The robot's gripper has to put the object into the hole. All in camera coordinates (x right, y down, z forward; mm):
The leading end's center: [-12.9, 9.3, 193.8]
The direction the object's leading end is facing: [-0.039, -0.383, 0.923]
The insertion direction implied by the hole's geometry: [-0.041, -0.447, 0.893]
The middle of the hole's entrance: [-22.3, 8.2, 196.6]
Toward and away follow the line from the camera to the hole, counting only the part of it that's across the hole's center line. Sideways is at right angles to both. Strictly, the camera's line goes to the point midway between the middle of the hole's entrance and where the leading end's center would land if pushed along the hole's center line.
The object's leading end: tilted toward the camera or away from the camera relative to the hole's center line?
Away
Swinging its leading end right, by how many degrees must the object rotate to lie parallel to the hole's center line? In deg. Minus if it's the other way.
-1
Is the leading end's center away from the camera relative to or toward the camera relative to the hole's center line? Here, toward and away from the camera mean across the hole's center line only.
Toward
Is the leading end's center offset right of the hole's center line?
Yes
